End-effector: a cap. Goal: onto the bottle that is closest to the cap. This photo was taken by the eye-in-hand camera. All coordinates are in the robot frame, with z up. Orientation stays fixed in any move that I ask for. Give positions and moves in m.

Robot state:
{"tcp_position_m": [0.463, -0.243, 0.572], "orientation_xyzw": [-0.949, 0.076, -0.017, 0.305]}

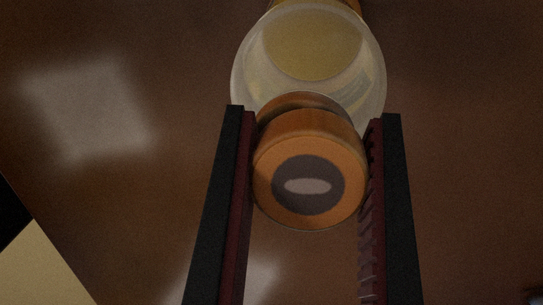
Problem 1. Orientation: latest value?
[-0.949, 0.076, -0.017, 0.305]

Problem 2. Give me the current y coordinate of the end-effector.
-0.243 m
